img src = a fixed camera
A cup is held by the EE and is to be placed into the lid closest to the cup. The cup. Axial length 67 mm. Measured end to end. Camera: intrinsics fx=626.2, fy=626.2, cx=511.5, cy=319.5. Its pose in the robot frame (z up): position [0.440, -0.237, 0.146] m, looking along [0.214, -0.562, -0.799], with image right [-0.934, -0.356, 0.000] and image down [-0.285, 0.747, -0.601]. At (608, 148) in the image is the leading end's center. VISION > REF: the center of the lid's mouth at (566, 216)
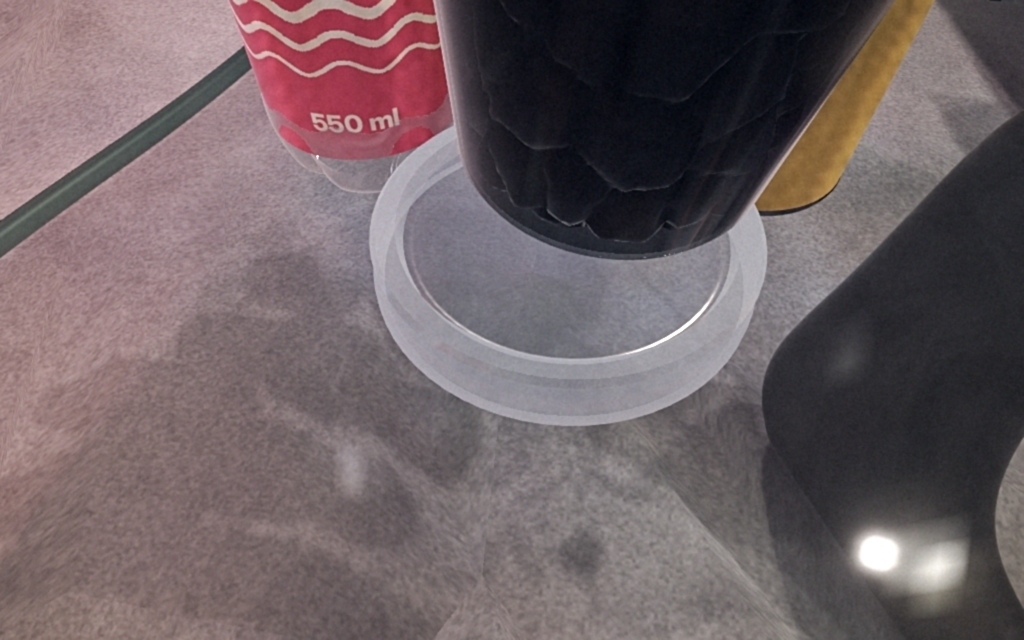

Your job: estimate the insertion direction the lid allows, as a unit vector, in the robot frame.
[0.00, 0.00, -1.00]
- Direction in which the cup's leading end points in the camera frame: [-0.04, 0.56, 0.83]
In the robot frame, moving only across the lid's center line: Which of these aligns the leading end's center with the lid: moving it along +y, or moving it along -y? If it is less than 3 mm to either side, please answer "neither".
+y
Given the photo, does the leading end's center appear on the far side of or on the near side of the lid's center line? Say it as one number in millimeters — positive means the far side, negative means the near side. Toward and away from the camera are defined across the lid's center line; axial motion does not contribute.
7.8
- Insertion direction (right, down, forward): [0.00, 0.60, 0.80]
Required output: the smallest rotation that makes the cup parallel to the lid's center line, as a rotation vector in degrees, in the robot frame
[2, 3, 0]
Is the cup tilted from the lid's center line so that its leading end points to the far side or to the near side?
Far side
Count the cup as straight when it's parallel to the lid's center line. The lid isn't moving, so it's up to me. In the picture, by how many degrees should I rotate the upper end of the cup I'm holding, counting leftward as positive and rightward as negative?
3°
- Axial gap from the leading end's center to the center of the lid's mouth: 9.1 mm
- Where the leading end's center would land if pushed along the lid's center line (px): (602, 189)
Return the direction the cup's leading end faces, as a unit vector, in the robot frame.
[0.06, -0.03, -1.00]
